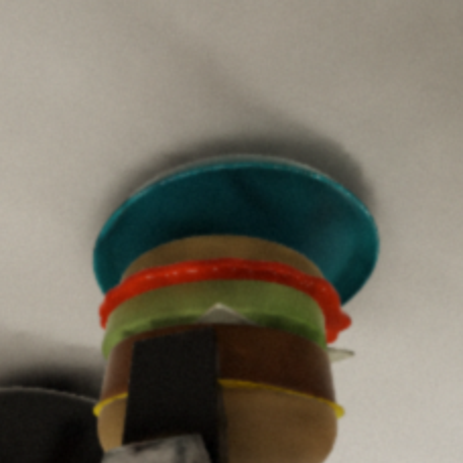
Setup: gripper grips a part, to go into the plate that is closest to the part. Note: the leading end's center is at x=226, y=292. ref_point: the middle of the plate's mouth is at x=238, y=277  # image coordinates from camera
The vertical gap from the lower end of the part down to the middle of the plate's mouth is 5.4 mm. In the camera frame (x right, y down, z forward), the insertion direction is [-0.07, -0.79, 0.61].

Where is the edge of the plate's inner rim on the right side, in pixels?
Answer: x=372, y=266
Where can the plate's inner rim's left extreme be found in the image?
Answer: x=103, y=289
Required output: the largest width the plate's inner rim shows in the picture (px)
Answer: 278 px
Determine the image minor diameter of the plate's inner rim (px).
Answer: 170 px
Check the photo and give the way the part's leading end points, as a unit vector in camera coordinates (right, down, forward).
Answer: [0.02, -0.84, 0.54]
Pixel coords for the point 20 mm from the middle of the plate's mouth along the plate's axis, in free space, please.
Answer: x=242, y=326
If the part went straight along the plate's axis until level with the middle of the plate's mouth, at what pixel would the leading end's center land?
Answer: x=225, y=280
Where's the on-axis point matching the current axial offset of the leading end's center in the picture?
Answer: x=239, y=289
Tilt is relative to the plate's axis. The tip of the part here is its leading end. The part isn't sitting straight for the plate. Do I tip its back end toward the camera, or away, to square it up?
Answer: Toward
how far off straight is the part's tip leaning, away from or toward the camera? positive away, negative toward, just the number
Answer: -5°
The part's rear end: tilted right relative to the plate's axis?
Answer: no
